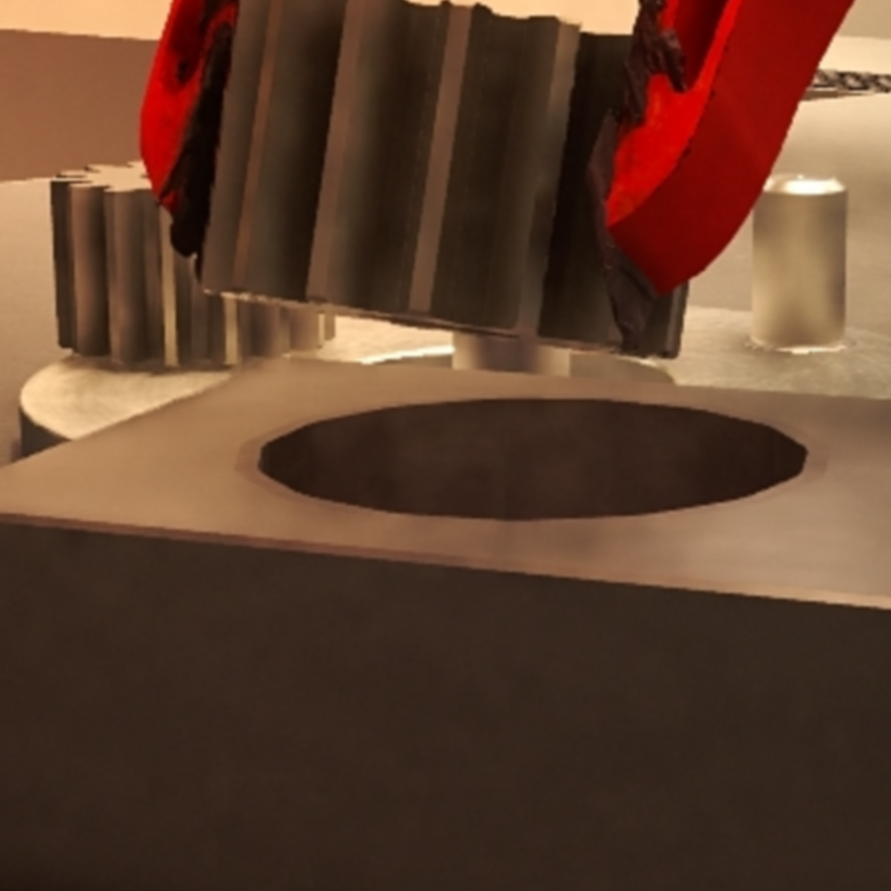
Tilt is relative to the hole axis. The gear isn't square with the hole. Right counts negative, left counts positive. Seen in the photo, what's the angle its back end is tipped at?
-9°
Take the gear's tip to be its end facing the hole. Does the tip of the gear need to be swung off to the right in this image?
Yes.
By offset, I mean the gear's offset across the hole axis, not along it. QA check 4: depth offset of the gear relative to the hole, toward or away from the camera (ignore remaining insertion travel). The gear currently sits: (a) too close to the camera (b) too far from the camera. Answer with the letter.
b
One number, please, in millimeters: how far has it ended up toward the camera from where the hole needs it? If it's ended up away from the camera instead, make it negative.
-7.4 mm
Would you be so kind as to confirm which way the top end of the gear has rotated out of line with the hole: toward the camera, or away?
Away
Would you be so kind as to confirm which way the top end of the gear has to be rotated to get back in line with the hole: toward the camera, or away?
Toward
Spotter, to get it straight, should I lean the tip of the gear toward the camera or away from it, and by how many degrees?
Away from the camera, 12°
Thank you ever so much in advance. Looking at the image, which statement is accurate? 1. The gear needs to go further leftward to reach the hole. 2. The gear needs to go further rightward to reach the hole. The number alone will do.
2
